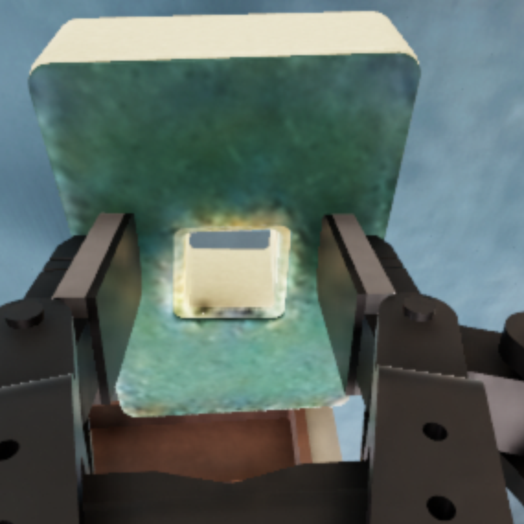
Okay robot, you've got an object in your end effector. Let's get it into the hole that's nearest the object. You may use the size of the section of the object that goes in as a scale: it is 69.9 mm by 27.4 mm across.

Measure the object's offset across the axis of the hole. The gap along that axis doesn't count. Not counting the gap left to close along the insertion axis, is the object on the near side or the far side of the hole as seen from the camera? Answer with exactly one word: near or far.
far

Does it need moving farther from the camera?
No.

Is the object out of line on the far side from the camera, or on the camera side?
On the far side from the camera, 10.1 mm.

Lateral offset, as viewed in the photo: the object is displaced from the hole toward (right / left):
Right
